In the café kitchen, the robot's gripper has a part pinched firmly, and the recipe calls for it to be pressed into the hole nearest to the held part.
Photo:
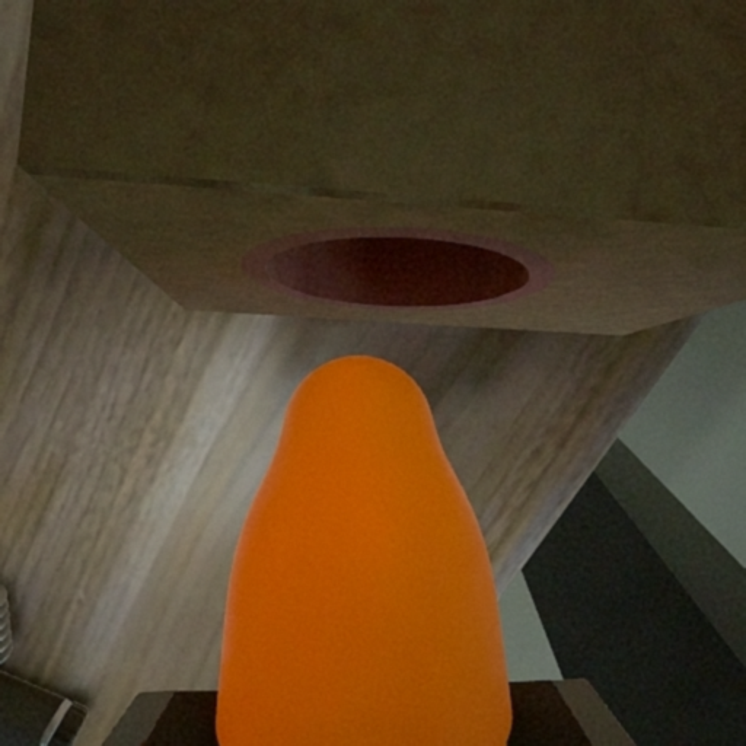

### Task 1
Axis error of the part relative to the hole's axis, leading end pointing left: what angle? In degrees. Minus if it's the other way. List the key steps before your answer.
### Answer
Leading end at (356, 357)
30 mm back along its center line: (361, 575)
If it were straight, that would be at (347, 572)
The difference has a component of 14.8 px right
At about 7.31 px/mm, that's 14.8 / 7.31 = 2.0 mm
Its tail end leans asin(2.0 / 30) = 4° that way, so its leading end points left
Answer: 4
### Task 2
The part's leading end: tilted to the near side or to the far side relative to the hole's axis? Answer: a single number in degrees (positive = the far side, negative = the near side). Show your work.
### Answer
If it were straight, the part would be seen about 83° from end-on
It's seen about 79° from end-on
Its tail end leans 83 - 79 = 4° to the near side, so its leading end points to the far side
Answer: 4
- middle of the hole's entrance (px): (396, 279)
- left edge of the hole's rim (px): (267, 274)
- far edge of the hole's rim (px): (391, 306)
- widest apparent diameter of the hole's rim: 263 px
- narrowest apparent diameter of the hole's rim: 69 px
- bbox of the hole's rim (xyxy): [266, 237, 529, 306]
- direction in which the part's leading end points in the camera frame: [-0.03, -0.99, 0.16]
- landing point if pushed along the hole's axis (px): (360, 280)
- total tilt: 6°
